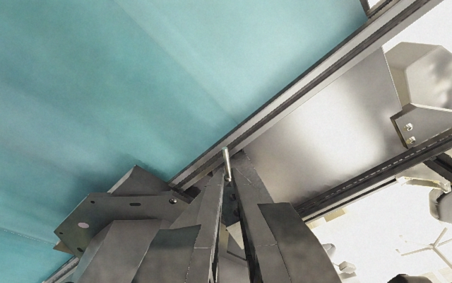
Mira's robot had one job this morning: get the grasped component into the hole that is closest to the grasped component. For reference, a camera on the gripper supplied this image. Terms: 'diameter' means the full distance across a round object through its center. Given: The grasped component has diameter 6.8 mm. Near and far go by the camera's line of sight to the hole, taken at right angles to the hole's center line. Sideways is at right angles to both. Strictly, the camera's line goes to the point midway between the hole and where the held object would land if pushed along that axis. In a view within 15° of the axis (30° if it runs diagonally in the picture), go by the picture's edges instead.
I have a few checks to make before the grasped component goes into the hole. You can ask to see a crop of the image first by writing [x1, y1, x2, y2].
[190, 130, 290, 230]
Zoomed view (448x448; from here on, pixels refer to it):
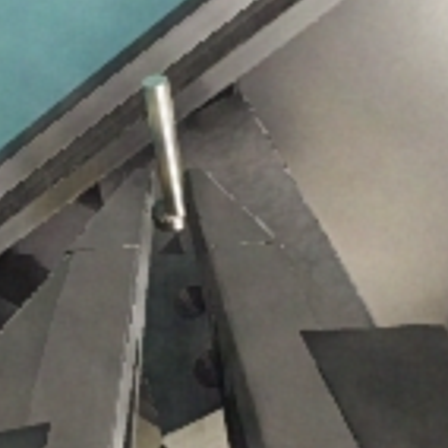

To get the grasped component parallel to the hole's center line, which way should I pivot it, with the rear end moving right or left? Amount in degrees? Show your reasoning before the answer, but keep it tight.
Leading end at (171, 220)
20 mm back along its center line: (155, 123)
If it were straight, that would be at (127, 140)
The difference has a component of 32.8 px right
At about 6.14 px/mm, that's 32.8 / 6.14 = 5.3 mm
Its rear end leans asin(5.3 / 20) = 15° that way, so its leading end points left
So: Left, 15°

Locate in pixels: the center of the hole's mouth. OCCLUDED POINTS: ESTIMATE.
(191, 302)

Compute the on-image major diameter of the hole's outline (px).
39 px

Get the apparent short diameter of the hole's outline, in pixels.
30 px

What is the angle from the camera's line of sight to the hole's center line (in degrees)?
41°

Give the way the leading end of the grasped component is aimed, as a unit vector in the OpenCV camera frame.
[0.14, 0.89, 0.44]

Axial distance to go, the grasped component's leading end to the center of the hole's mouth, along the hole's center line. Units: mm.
21.8 mm

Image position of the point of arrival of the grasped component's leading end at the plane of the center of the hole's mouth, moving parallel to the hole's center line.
(212, 293)
